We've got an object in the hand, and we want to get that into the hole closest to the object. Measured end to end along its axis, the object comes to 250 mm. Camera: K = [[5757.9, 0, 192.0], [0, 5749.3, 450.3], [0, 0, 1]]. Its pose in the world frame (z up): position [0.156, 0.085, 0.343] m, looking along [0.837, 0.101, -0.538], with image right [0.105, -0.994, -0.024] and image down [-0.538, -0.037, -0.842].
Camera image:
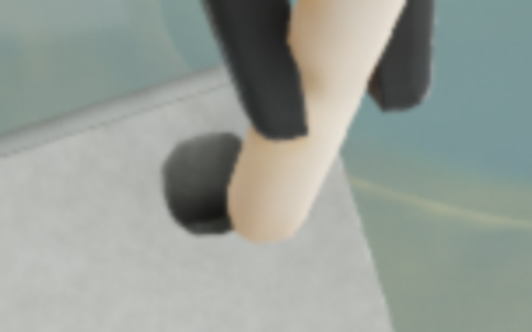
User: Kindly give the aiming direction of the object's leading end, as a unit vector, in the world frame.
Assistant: [0.81, 0.12, -0.57]
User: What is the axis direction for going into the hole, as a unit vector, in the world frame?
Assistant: [0.88, 0.20, -0.43]
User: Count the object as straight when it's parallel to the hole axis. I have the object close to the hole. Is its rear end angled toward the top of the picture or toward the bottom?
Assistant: Top
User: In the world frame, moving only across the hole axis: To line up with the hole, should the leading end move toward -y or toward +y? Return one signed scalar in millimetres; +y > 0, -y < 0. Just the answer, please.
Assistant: 3
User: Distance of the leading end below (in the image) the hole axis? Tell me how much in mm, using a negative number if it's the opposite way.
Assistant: 1
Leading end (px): x=265, y=205
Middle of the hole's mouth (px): x=213, y=184
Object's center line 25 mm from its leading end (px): x=275, y=181
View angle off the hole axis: 7 deg
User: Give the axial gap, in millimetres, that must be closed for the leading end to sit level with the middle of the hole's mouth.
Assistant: Can't tell exactly when looking along the axis: probably 0 to 29 mm. A side view would help.
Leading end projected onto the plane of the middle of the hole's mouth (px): x=247, y=192
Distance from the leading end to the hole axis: 3 mm
